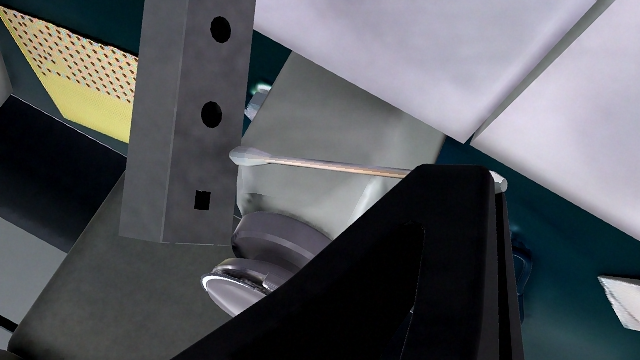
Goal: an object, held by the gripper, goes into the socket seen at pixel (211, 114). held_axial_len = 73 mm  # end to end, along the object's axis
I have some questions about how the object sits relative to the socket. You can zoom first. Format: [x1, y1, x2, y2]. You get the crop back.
[180, 70, 350, 240]
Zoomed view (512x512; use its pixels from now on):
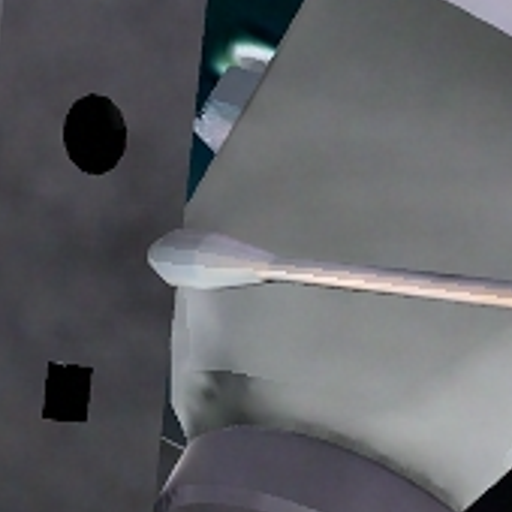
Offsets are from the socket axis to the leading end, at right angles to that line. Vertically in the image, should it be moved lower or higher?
Higher
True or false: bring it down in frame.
False
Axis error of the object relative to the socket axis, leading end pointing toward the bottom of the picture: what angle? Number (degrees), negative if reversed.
-3
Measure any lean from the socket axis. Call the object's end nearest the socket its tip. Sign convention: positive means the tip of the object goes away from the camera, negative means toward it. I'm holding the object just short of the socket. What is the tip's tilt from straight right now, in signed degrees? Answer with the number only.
2
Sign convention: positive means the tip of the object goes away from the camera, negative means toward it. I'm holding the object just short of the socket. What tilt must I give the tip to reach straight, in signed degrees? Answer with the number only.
-2
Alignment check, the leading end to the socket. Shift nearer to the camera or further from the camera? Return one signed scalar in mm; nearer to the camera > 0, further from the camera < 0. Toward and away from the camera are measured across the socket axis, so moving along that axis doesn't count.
5.0
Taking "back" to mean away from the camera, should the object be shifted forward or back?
forward
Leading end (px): (158, 255)
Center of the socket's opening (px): (95, 134)
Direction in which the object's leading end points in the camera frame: [-0.71, -0.09, 0.70]
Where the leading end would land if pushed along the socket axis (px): (144, 254)
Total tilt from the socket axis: 3 deg
